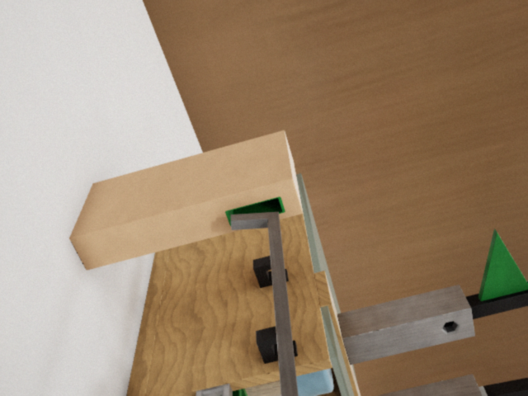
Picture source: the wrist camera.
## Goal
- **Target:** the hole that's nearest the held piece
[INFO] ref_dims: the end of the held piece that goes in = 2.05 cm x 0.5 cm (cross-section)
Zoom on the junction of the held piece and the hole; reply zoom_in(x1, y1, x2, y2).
zoom_in(150, 130, 360, 340)
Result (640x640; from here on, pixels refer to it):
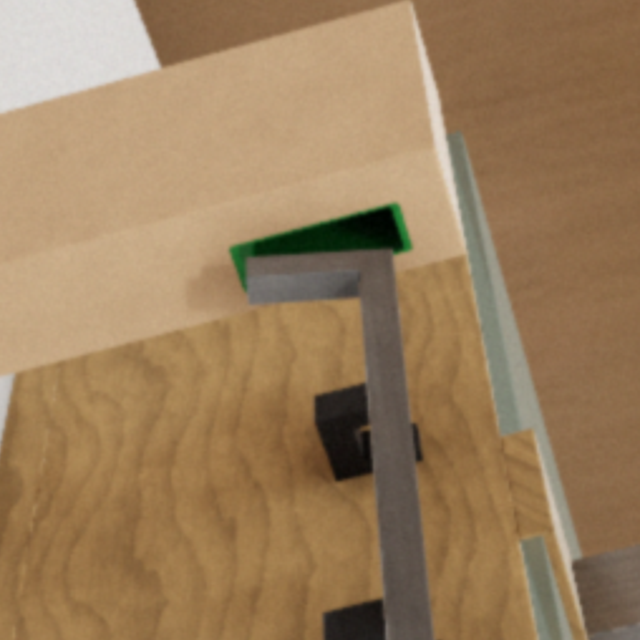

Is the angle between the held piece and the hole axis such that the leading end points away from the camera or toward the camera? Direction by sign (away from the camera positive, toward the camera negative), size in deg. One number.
-3

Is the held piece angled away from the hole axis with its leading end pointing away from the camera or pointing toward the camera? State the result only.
Toward

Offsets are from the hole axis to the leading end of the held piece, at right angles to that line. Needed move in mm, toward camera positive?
-2.0 mm

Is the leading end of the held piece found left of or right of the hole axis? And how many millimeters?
Left, 0.2 mm

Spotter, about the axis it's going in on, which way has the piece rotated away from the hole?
Clockwise

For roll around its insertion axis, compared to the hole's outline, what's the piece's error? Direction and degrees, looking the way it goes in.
Clockwise 13°

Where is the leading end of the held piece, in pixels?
[320, 266]

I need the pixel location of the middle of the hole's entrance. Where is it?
[320, 248]

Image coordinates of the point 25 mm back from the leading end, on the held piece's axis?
[325, 377]

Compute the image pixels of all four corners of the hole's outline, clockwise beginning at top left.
[236, 247], [391, 205], [404, 249], [252, 289]

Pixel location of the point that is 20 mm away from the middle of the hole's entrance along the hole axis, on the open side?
[324, 324]

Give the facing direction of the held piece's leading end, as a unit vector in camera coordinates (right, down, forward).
[-0.04, -0.54, 0.84]

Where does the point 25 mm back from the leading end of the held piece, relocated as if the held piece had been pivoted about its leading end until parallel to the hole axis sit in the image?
[325, 367]

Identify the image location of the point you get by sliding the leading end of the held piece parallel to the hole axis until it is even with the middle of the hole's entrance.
[318, 236]

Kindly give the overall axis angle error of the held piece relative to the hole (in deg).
3 degrees
